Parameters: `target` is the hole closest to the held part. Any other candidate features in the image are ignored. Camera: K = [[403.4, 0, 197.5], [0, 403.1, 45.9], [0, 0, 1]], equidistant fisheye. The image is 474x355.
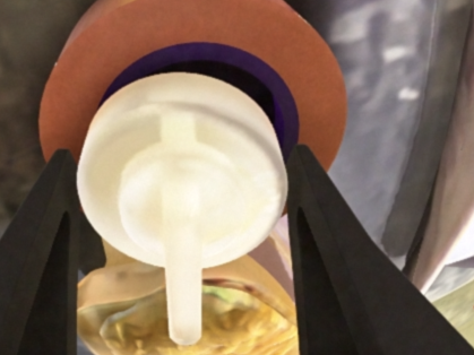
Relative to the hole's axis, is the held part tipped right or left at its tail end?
Left
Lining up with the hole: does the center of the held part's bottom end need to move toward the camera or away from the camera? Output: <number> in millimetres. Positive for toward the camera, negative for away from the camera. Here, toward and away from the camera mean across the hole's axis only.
-4.6
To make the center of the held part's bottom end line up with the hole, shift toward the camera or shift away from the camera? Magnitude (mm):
Away, 4.6 mm
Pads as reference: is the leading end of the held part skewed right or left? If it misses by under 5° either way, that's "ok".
ok
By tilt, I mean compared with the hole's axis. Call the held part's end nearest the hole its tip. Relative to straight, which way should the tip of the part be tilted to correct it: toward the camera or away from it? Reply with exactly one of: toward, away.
toward
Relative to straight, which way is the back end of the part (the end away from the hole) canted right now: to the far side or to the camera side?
Camera side
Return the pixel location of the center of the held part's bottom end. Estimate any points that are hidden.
(182, 162)
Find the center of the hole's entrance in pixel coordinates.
(198, 145)
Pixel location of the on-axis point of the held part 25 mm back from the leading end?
(182, 228)
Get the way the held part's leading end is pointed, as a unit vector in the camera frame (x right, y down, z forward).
[-0.04, -0.36, 0.93]
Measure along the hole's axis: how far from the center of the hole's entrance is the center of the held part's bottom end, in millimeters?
12.8 mm
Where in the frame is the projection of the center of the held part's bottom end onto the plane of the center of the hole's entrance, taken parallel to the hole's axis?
(178, 136)
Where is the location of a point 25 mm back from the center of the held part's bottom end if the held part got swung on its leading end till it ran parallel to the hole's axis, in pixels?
(190, 229)
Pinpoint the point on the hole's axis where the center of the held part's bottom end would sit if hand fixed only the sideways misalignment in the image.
(203, 171)
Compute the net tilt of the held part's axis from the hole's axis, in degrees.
4°
